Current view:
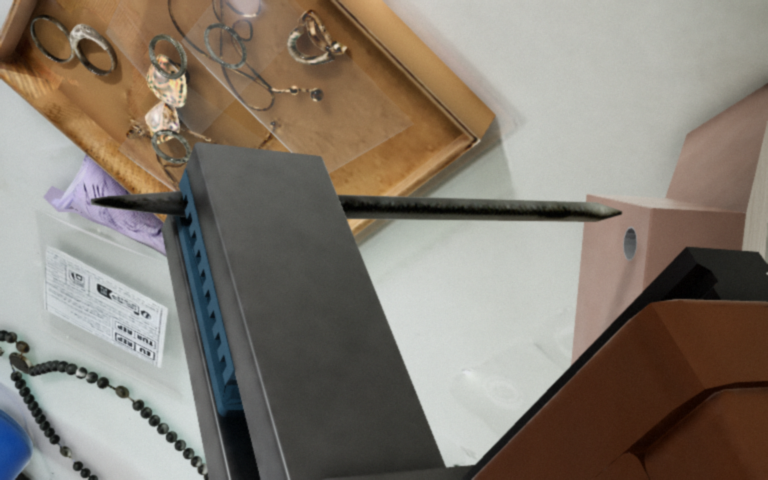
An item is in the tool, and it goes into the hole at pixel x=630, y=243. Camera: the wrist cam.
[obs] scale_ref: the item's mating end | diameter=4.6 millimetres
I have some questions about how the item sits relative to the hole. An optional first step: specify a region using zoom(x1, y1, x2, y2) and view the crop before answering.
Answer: zoom(470, 70, 750, 350)
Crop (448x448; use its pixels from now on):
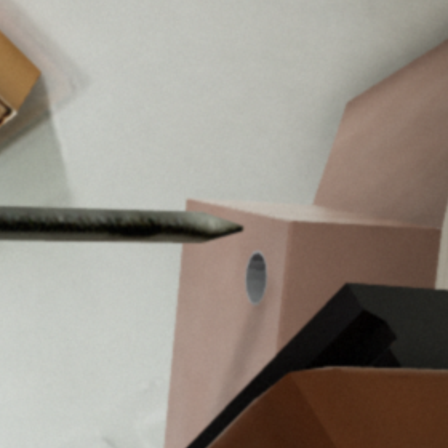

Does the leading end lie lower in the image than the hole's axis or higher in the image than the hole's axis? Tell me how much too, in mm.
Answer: Higher, 7 mm

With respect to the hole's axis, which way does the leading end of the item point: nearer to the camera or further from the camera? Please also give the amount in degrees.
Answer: Further, 26°

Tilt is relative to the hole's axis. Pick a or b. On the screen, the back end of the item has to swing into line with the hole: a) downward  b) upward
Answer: b

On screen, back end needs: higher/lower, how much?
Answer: Higher, 2°

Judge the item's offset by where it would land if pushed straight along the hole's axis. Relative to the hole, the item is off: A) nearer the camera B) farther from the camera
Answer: A

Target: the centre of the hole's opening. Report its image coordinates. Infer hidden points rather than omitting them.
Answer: (256, 277)

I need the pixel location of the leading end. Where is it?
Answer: (241, 228)

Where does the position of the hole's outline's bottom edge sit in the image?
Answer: (254, 303)

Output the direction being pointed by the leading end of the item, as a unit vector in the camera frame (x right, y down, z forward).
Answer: [0.84, 0.00, 0.55]

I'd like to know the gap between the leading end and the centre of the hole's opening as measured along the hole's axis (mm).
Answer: 9 mm

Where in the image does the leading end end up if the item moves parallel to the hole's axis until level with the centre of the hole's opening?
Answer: (301, 231)
